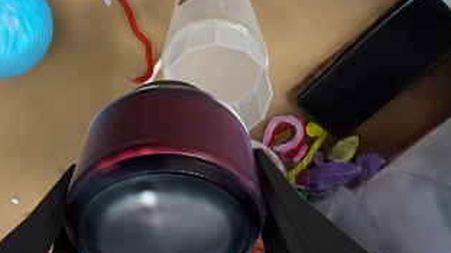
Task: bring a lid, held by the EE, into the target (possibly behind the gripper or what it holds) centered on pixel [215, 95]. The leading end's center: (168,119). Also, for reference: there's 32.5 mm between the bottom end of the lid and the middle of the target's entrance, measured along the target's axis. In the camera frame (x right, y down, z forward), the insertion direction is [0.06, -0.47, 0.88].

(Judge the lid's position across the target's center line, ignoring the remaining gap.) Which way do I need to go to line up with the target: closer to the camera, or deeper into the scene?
Deeper into the scene.
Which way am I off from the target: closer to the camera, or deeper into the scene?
Closer to the camera.
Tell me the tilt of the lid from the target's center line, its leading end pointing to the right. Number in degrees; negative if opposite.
-4
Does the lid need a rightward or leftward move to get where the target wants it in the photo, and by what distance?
Rightward, 23.3 mm
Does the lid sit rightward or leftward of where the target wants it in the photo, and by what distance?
Leftward, 23.3 mm
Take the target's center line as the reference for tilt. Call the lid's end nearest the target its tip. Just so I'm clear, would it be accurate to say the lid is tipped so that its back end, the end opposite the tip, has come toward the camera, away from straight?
No
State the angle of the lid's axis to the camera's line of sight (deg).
36°
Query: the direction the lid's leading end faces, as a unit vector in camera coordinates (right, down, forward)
[-0.01, -0.52, 0.86]
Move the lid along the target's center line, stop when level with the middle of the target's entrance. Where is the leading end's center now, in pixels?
(174,87)
